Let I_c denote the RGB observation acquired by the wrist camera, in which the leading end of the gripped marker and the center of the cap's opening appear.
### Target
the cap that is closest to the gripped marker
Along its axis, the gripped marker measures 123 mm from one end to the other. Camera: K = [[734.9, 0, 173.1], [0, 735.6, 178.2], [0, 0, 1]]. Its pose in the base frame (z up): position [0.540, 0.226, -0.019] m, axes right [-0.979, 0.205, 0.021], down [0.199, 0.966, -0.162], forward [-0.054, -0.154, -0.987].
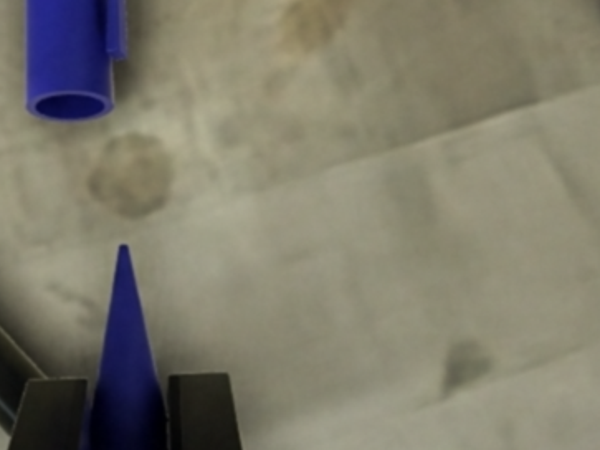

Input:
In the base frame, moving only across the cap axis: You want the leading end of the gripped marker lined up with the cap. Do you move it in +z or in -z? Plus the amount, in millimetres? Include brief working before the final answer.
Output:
Move right ≈ -6.0 mm, along [-0.99, 0.15, -0.08]
Move away from the camera ≈ 9.5 mm, along [0.09, 0.08, -0.99]
z: -6.0 × -0.08 + 9.5 × -0.99 = -8.9 mm
Answer: -z, 8.9 mm
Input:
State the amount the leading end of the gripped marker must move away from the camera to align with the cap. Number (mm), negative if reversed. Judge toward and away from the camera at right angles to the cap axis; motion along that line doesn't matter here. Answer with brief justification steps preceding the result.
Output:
Leading end at (123, 244), cap at (70, 107)
Gap along the axis ≈ 20.7 mm
Pushed straight in, it lands at (116, 78)
Its miss has a component of 27.3 px towards the camera
Scale that way ≈ 2.88 px/mm
Offset = 27.3 / 2.88 = 9.5 mm
Answer: 9.5
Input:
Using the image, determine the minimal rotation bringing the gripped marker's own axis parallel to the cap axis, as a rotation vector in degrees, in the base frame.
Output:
[0, 0, 1]
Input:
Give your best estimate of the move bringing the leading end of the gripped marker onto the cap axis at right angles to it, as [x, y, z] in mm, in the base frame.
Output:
[6.8, -0.1, -8.9]
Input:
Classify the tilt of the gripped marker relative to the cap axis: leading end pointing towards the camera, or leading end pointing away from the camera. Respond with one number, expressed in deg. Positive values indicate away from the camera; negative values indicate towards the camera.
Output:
0
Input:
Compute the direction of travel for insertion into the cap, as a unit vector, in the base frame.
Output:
[-0.15, -0.98, -0.10]
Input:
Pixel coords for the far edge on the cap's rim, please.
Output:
(71, 118)
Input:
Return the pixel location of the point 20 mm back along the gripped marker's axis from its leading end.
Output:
(128, 425)
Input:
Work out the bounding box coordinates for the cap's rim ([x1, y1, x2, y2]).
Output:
[34, 94, 104, 118]
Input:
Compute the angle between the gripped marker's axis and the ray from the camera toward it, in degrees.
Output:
81°
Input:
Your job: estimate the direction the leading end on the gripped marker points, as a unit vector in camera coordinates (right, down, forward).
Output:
[-0.05, -0.97, 0.25]
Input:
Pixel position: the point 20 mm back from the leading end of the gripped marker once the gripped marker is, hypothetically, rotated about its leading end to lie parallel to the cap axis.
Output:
(131, 425)
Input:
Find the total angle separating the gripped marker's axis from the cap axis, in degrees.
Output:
1°
